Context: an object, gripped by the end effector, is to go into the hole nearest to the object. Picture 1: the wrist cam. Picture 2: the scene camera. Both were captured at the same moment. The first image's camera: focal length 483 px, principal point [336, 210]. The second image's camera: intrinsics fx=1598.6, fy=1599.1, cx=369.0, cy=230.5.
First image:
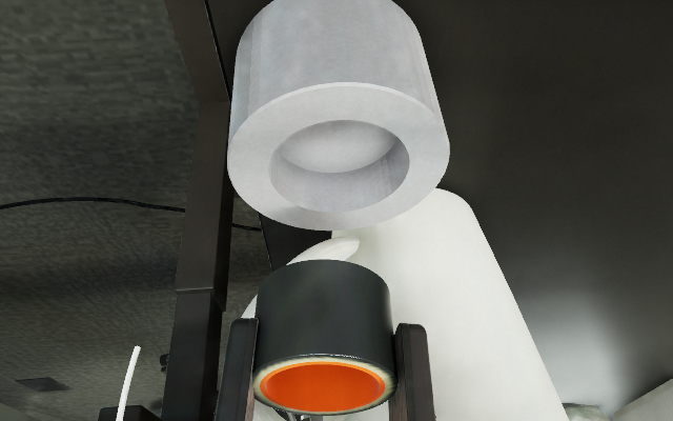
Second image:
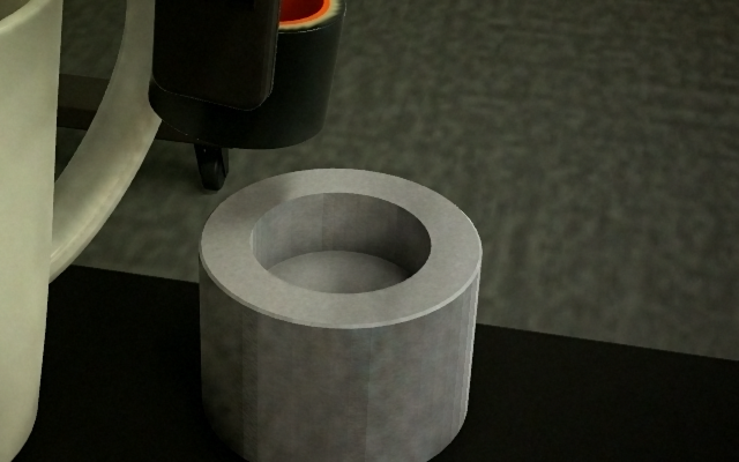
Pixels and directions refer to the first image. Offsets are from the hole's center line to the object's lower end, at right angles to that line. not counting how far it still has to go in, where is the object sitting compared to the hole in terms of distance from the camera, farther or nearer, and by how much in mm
farther, 23.1 mm
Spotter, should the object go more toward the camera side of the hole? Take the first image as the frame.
Yes
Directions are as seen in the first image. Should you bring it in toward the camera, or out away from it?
In toward the camera
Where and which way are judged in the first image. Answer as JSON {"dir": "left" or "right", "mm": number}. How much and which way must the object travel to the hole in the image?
{"dir": "right", "mm": 6.5}
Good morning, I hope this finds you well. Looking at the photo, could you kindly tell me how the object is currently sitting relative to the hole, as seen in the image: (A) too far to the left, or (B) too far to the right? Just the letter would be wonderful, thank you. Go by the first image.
A
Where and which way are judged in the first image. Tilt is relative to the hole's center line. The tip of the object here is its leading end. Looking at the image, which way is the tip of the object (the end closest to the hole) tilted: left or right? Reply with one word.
right
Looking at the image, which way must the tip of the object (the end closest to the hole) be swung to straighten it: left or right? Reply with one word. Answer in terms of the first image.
left
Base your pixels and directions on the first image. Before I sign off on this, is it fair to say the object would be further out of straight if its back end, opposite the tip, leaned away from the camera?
No
